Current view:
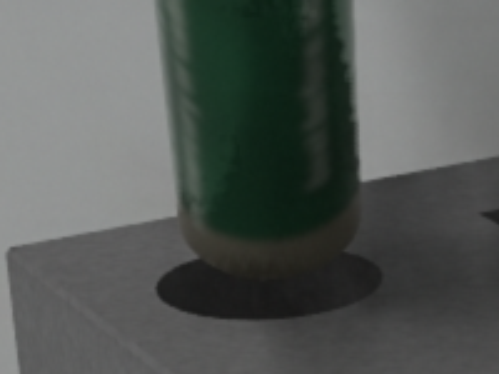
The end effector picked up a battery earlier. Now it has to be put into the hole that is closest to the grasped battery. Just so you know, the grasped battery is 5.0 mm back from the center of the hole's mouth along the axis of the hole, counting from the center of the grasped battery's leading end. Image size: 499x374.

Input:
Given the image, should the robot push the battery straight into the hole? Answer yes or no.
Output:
No. Swing the battery's back end 28° away from the camera, pivoting on its leading end. Then guide it straight in.
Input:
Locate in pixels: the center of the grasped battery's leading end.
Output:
[270, 219]
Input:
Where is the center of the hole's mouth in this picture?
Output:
[269, 281]
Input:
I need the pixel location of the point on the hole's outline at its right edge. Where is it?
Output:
[383, 275]
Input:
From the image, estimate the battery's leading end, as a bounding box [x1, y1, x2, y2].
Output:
[178, 154, 361, 287]
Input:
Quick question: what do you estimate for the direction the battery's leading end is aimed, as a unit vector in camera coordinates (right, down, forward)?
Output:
[-0.01, 0.56, 0.83]
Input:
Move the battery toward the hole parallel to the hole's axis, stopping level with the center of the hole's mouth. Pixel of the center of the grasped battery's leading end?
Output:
[274, 282]
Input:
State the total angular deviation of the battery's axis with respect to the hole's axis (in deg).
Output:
28°
